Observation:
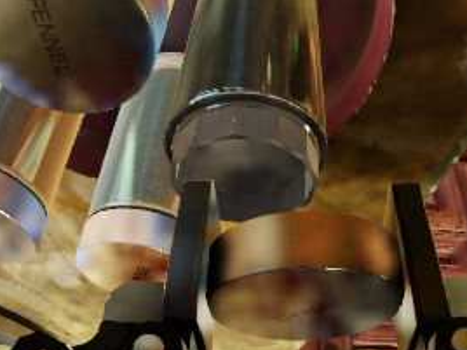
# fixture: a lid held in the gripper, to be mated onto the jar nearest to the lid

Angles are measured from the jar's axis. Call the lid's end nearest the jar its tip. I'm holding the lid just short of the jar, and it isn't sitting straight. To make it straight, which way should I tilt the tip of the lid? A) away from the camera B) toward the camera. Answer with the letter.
A

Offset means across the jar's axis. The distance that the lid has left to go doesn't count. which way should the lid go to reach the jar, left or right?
left
